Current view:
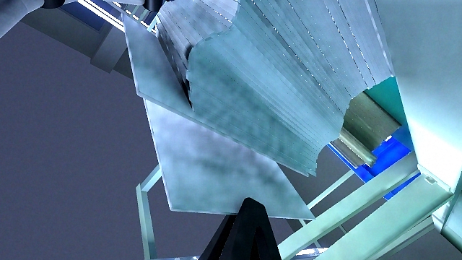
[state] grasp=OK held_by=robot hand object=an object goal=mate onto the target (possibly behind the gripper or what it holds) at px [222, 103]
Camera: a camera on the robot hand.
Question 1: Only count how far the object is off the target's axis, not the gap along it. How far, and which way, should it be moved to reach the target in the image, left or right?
35 mm left
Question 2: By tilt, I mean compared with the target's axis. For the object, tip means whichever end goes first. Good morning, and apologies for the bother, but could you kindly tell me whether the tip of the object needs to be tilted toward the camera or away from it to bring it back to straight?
Away
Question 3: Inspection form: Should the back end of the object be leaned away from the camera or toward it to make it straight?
The back end should be leaned 2° toward the camera.
